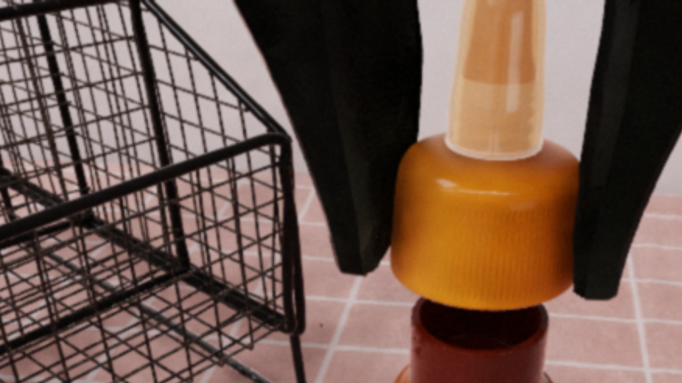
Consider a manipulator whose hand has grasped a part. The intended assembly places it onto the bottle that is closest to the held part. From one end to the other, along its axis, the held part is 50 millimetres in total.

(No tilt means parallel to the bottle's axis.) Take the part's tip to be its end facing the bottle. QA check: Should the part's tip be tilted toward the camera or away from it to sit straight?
The tip should be tilted 4° away from the camera.
